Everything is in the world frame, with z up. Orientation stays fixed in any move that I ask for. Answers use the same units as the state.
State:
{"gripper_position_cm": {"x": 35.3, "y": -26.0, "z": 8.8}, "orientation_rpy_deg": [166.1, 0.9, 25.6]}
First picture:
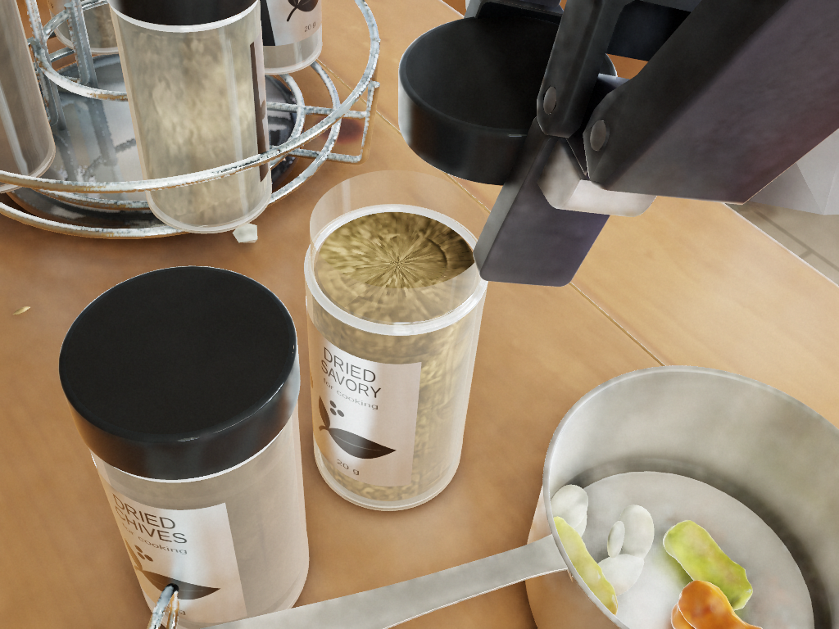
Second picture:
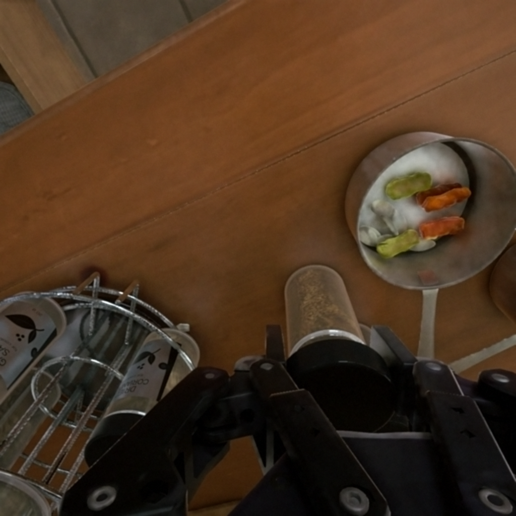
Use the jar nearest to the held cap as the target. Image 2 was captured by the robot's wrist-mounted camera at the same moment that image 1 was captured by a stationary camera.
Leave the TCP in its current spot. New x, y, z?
{"x": 35.3, "y": -26.0, "z": 8.8}
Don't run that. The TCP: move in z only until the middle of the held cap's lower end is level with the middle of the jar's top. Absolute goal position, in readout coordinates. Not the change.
{"x": 35.3, "y": -26.0, "z": 5.5}
